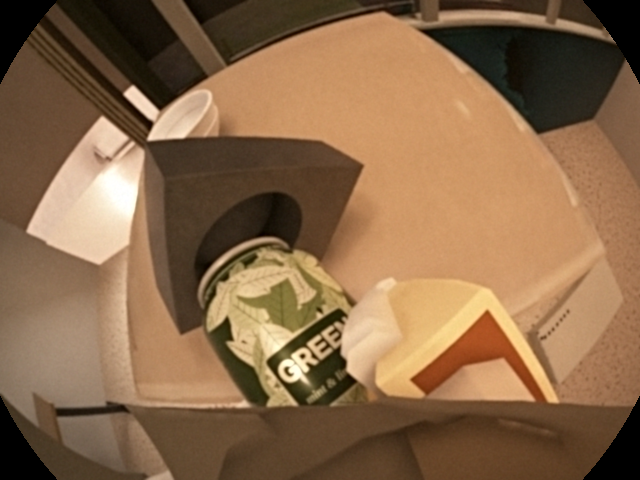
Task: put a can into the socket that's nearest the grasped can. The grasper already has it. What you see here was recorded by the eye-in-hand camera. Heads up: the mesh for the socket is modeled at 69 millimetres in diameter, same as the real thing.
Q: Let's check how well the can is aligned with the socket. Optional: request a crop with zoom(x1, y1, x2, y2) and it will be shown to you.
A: zoom(60, 150, 390, 480)
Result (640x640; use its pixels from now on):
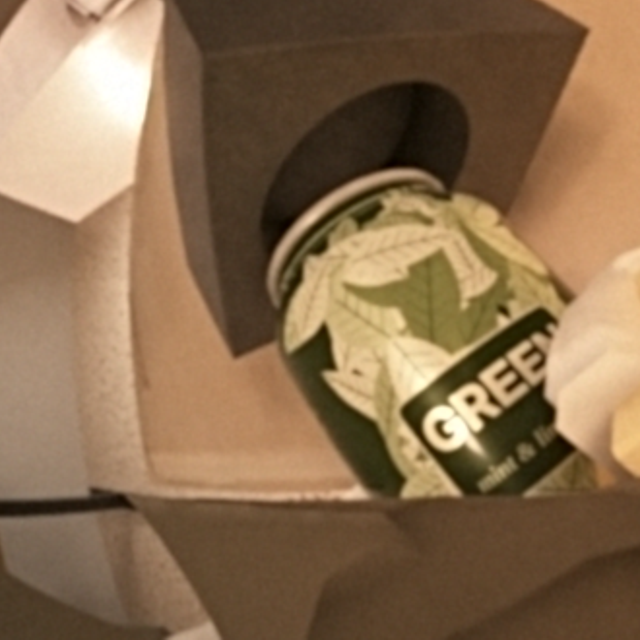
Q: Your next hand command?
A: Swing the can's back end 3° right, pivoting on its leading end. Shift the can 12.9 mm right and 1.9 mm to the near side. Then slide it straight in.
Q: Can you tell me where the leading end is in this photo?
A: [360, 248]
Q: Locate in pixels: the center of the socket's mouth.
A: [375, 192]
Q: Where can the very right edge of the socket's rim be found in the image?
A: [467, 115]
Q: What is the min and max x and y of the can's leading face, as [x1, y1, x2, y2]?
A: [267, 167, 443, 314]
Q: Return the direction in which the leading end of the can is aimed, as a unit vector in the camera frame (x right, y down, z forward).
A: [-0.64, -0.63, 0.44]
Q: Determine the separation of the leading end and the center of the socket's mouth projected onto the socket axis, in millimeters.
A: 9.5 mm
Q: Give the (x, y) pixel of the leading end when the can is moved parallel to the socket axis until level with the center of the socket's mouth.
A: [342, 225]
